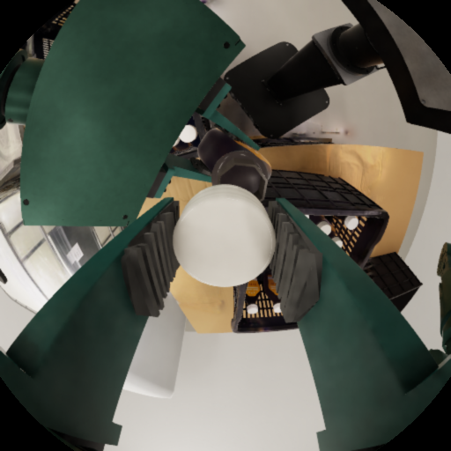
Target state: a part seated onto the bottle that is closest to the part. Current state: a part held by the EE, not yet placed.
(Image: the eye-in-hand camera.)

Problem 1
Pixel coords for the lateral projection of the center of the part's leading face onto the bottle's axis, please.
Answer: (248,216)

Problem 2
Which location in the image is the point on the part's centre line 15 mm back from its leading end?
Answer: (224,243)

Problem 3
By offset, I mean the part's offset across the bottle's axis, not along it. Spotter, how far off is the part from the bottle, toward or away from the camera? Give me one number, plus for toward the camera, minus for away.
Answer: -4.1 mm

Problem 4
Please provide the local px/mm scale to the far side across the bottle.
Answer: 1.6

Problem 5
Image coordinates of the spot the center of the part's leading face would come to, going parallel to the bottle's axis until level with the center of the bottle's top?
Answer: (225,195)

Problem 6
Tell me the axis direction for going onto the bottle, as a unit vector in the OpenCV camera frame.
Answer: [0.01, -0.51, 0.86]

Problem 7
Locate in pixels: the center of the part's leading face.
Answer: (224,226)

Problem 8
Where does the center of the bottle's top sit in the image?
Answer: (242,187)

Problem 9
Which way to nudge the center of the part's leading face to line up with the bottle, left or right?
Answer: Right

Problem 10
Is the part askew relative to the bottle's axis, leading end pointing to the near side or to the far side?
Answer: Far side

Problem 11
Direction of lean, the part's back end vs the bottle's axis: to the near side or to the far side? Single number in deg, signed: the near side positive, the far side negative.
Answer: 7.1

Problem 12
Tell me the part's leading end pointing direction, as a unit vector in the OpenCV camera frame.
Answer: [0.00, -0.40, 0.92]

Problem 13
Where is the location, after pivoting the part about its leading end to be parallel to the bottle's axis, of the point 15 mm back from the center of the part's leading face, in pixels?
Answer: (223,247)
